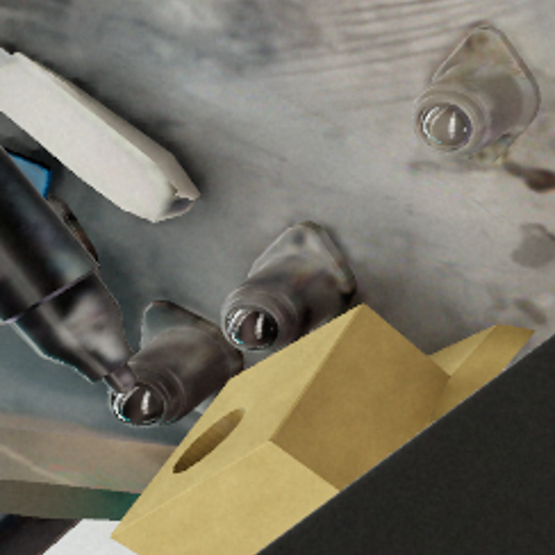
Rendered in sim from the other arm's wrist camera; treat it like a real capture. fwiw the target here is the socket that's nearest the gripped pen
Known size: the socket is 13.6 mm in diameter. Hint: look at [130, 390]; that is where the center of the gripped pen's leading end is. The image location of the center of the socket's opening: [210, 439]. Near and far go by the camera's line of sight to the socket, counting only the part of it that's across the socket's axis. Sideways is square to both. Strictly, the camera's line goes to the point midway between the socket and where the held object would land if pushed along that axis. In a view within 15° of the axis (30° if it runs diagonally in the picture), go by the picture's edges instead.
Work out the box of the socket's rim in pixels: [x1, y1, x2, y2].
[173, 407, 245, 473]
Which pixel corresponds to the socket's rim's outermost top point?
[244, 407]
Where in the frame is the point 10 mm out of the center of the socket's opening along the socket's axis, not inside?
[179, 417]
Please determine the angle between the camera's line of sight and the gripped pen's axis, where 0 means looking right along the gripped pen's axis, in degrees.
85
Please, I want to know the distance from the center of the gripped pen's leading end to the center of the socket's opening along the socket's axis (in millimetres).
22.9
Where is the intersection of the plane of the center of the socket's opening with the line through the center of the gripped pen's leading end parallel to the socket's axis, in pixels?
[203, 441]
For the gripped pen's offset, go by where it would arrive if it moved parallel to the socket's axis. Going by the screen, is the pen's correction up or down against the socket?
The correction is up on the screen.
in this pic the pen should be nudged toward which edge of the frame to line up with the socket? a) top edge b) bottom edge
a
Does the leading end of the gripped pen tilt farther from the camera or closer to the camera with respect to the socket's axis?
Closer
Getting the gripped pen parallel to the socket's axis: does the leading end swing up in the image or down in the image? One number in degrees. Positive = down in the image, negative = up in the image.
-9
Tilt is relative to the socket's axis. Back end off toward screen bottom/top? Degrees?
Toward screen top, 9°
